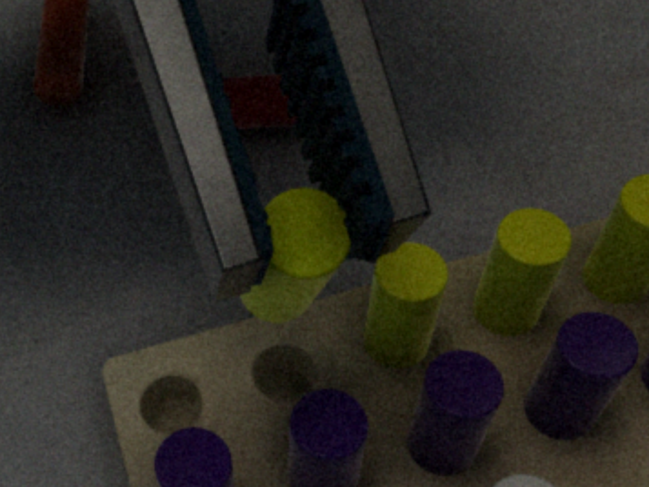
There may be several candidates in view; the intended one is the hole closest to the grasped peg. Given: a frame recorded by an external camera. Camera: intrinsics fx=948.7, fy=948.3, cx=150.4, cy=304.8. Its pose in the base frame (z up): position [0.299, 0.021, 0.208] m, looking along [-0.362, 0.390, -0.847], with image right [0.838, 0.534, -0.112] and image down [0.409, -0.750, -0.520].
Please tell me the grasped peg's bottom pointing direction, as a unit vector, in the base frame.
[-0.26, 0.26, -0.93]

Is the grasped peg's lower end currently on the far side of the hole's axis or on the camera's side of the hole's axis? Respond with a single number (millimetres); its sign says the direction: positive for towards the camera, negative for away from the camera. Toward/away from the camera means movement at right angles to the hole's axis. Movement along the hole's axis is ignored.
0.6

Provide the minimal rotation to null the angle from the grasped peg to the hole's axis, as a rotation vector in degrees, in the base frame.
[-15, -15, 0]

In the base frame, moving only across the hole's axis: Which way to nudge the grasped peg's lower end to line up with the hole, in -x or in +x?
+x

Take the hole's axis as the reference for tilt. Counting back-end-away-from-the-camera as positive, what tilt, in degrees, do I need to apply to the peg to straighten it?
21 degrees

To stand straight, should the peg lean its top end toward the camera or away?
away

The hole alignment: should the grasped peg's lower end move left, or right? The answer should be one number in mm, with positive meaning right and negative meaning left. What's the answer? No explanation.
1.7

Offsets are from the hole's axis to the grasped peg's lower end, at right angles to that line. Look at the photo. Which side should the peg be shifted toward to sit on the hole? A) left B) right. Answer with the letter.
B

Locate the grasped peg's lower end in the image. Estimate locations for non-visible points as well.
(276, 286)

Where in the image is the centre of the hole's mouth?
(283, 371)

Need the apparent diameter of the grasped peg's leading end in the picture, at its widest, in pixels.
75 px

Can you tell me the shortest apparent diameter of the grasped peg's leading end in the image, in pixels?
72 px

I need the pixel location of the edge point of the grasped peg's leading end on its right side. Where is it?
(313, 287)

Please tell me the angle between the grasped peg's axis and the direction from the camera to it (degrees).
13°

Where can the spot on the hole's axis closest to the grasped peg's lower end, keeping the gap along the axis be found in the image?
(285, 284)

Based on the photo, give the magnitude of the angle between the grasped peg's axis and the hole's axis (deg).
22°
